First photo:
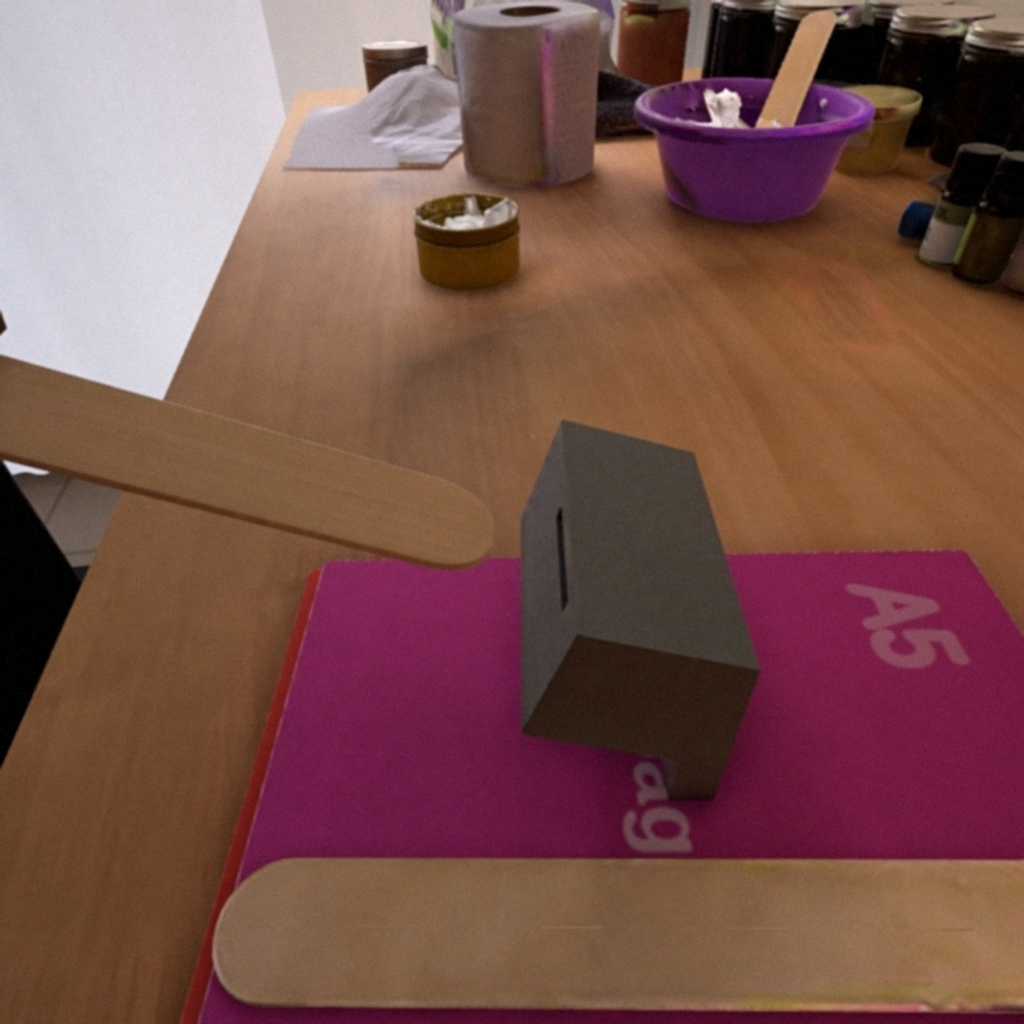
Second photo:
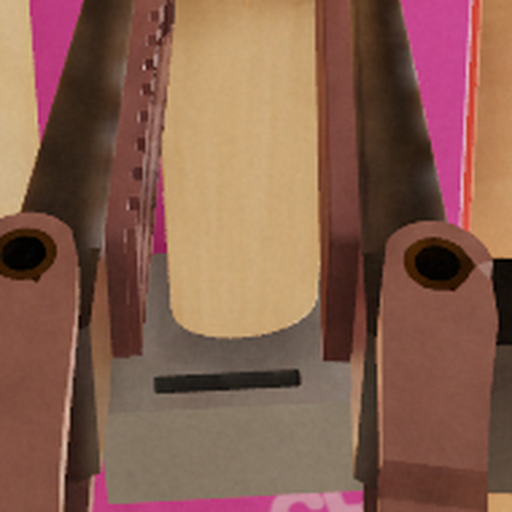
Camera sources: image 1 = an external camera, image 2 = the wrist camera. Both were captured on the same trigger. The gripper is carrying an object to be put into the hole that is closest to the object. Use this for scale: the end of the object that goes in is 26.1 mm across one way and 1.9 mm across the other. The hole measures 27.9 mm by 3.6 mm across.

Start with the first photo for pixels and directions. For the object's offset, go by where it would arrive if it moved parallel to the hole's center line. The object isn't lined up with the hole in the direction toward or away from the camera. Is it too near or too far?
Too far
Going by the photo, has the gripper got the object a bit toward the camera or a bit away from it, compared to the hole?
A bit away from the camera, 3.3 mm.
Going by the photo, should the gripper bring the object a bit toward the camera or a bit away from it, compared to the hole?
A bit toward the camera, 3.3 mm.
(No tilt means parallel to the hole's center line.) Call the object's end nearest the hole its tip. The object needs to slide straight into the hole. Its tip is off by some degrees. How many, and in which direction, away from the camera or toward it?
3 degrees, away from the camera.
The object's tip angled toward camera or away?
away
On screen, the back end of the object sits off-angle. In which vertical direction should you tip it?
Down
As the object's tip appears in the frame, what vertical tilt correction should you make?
Tip tilted up
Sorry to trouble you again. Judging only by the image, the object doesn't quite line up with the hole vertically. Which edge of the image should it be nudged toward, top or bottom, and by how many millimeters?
Bottom, 1.0 mm
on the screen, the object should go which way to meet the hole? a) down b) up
a
